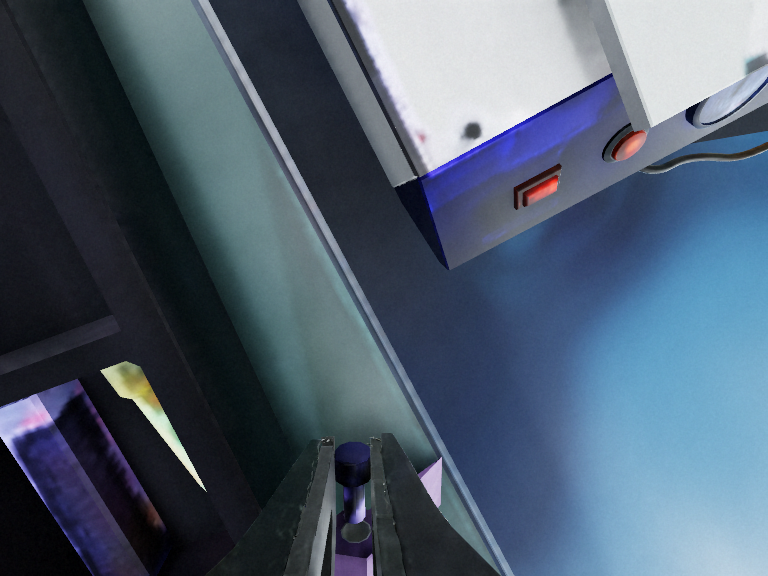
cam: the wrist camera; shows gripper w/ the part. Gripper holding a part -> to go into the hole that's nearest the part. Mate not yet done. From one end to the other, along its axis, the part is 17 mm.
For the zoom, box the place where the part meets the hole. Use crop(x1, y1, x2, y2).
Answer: crop(280, 426, 430, 576)
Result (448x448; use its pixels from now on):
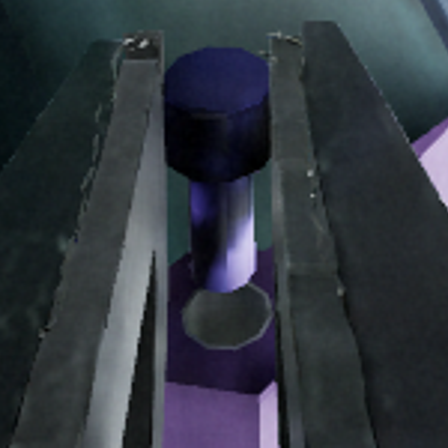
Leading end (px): [222, 273]
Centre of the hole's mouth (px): [227, 313]
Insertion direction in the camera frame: [0.00, 0.98, 0.21]
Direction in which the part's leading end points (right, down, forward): [0.01, 0.98, 0.22]
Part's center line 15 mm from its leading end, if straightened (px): [219, 99]
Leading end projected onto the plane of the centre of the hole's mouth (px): [223, 294]
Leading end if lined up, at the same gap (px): [226, 291]
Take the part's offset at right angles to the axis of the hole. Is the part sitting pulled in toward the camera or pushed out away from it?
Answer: Pushed out away from the camera, 1.9 mm.
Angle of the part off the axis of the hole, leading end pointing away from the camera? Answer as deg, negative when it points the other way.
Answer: 0
